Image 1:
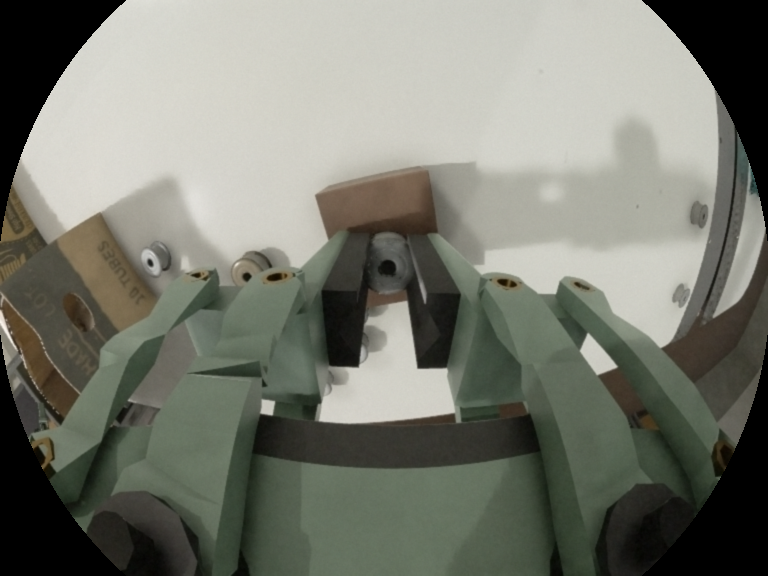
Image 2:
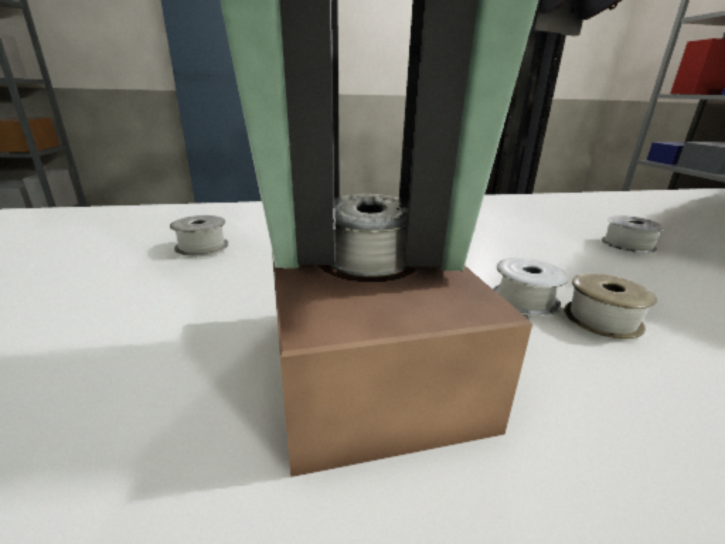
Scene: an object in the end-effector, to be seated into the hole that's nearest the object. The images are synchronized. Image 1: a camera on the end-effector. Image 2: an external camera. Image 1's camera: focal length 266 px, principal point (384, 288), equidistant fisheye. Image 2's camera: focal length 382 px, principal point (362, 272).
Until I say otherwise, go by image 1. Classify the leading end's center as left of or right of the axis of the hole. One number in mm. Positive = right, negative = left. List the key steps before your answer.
Leading end at (387, 257), hole at (387, 259)
Gap along the axis ≈ 1.4 mm
Pushed straight in, it lands at (387, 256)
Its miss has a component of 0.2 px right
Scale that way ≈ 2.46 px/mm
Offset = 0.2 / 2.46 = 0.1 mm
=> 0.1

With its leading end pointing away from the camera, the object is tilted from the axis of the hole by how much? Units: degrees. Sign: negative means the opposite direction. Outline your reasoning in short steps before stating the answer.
If it were straight, the object would be seen about 23° from end-on
It's seen about 18° from end-on
Its tail end leans 23 - 18 = 5° closer to the camera, so its leading end points farther from the camera
=> 5

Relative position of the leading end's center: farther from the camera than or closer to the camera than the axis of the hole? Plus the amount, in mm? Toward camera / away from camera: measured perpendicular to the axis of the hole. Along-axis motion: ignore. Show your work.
Image 1: leading end at (387, 257), hole at (387, 259)
Image 2: leading end at (368, 255), hole at (368, 258)
Let g be the gap along the axis, d the offset away from image 1's camera, and s the offset to the right in image 1
s ≈ 0.1 mm
In image 1 it looks -0.8 mm out along the axis: 0.4 g + 0.92 d = -0.8
In image 2 it looks 0.7 mm out along the axis: 0.92 g + 0.4 d - 0.03 s = 0.7
Solving: g = 1.4 mm, d = -1.5 mm
=> closer, 1.5 mm
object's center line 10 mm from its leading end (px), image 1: (387, 266)
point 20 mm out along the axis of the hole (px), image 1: (387, 282)
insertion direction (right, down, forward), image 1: [0.00, -0.49, 0.87]
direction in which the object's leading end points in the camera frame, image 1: [0.00, -0.42, 0.91]
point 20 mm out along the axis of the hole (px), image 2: (370, 173)
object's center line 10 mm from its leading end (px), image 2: (369, 215)
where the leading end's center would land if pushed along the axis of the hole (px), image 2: (368, 261)
